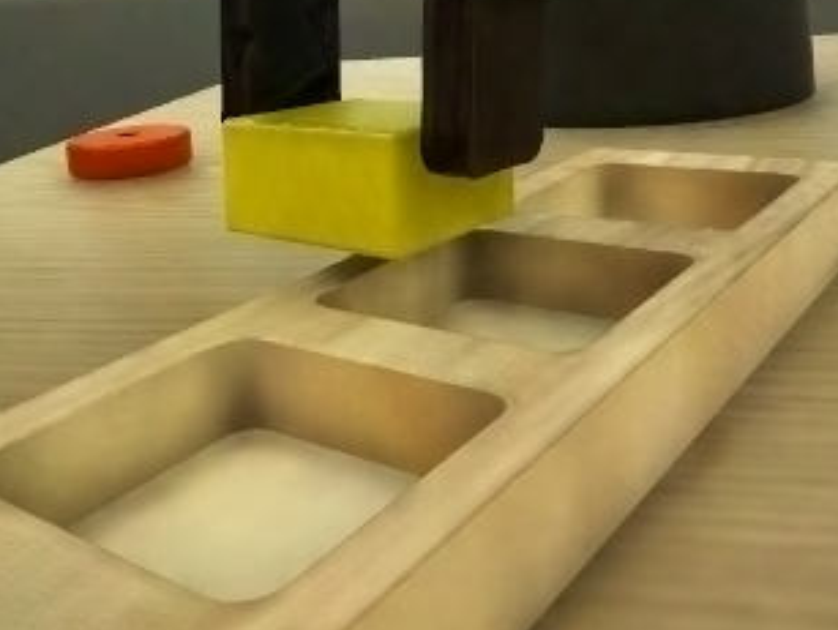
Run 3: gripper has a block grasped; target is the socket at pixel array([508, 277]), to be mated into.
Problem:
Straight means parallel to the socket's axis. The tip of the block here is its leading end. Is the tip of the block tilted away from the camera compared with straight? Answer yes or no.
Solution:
no
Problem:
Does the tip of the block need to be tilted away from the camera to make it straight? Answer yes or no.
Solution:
yes
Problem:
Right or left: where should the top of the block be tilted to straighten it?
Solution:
left
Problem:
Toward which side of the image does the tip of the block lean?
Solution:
Left
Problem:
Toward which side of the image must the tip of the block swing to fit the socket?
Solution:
Right
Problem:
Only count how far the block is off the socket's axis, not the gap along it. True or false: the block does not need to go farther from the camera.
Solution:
True
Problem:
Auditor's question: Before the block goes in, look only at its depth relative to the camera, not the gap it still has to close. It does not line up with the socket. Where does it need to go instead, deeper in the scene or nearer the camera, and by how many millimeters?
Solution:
Nearer the camera, 13.8 mm
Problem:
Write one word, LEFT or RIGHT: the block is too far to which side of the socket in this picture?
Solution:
LEFT
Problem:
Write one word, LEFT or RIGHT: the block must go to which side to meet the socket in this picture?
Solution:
RIGHT
